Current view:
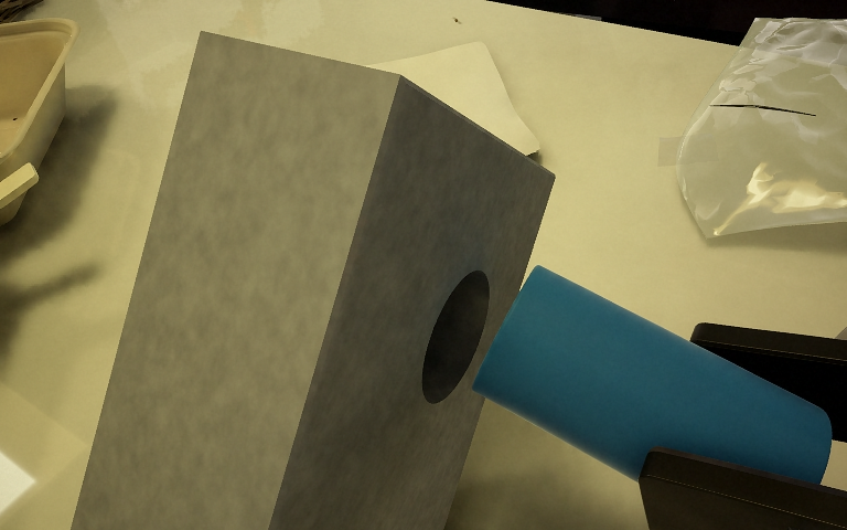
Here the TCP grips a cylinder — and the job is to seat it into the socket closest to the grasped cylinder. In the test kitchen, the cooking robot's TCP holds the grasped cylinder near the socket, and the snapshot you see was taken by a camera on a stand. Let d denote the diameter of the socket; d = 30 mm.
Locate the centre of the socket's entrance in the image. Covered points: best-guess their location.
(458, 337)
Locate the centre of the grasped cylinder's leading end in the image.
(504, 326)
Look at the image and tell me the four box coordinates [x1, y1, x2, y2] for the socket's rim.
[421, 270, 489, 403]
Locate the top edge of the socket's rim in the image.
(482, 271)
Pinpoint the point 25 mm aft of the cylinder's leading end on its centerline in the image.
(617, 386)
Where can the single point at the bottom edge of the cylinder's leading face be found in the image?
(470, 389)
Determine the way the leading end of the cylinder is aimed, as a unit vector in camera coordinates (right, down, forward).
[-0.87, -0.46, 0.19]
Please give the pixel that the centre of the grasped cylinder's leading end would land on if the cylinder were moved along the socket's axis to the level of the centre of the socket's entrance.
(462, 310)
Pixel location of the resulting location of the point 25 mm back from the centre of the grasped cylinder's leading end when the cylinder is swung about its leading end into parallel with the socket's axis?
(624, 371)
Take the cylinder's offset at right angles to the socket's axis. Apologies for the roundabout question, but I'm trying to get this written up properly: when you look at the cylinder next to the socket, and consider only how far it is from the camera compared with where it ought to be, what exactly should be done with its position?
Move it farther from the camera
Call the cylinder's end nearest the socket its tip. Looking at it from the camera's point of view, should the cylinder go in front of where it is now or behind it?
behind
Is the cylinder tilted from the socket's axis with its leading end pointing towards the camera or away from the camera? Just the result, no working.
Towards
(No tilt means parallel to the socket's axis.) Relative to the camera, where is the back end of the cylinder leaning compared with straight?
Away from the camera
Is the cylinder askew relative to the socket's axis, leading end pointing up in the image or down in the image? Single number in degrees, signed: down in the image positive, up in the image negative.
-7
